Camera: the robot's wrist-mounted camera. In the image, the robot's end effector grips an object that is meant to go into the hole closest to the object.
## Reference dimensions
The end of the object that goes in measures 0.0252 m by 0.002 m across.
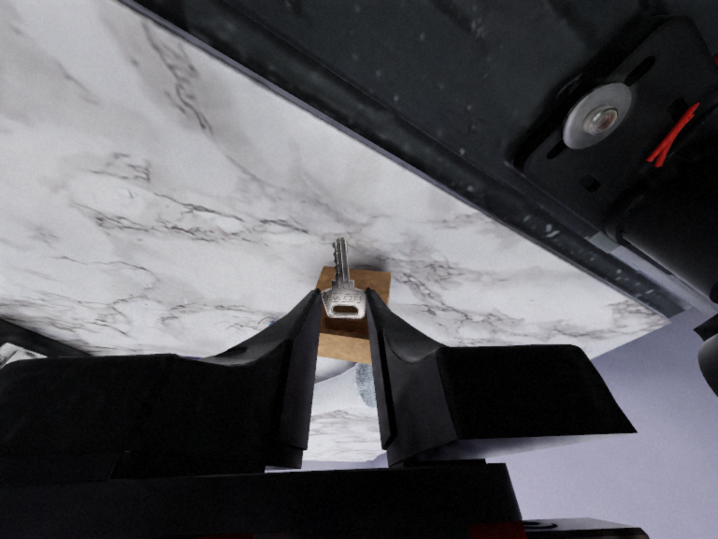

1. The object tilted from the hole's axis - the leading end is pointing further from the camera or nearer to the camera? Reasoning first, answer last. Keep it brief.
If it were straight, the object would be seen about 36° from end-on
It's seen about 48° from end-on
Its back end leans 48 - 36 = 12° further from the camera, so its leading end points nearer to the camera
Answer: Nearer

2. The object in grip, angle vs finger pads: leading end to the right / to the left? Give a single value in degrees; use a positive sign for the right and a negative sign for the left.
1

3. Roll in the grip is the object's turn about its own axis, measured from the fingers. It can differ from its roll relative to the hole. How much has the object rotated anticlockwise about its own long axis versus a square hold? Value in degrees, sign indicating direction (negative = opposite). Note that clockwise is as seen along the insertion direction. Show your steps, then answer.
Across its leading end, its midline runs from (328, 316) to (363, 318)
Square in the fingers, that would run from (328, 318) to (363, 316)
So it's rolled about 7° clockwise
Answer: -7

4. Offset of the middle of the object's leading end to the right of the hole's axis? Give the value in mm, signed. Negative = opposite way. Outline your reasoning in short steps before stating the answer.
Leading end at (345, 317), hole at (346, 325)
Gap along the axis ≈ 7.8 mm
Pushed straight in, it lands at (346, 325)
Its miss has a component of 0.1 px to the right
Scale that way ≈ 1.65 px/mm
Offset = 0.1 / 1.65 = 0.1 mm
Answer: 0.1
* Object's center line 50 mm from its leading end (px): (339, 240)
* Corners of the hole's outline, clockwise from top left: (323, 317), (373, 323), (371, 335), (320, 328)
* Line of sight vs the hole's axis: 34°
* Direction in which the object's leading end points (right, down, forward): [0.04, 0.85, 0.53]
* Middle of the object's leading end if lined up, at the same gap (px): (345, 318)
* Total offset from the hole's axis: 0.5 mm
